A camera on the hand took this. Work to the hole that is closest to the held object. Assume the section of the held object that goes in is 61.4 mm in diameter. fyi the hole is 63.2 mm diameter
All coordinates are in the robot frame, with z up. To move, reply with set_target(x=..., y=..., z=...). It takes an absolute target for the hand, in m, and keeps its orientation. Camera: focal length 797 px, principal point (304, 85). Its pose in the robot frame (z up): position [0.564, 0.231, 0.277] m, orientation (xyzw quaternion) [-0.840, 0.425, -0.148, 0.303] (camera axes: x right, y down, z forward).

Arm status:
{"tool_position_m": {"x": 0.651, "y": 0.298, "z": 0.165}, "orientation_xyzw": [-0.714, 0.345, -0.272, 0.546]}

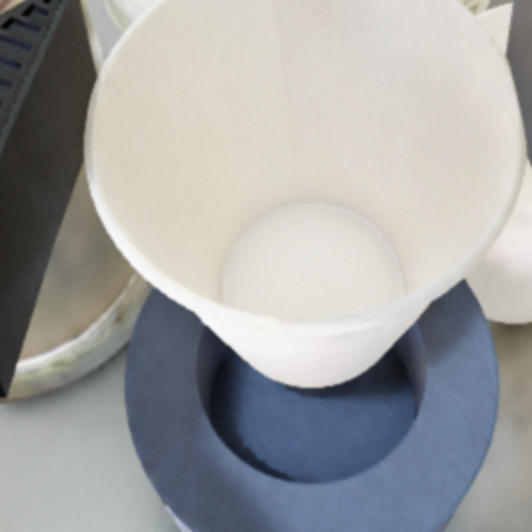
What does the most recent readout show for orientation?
[-0.714, 0.345, -0.272, 0.546]
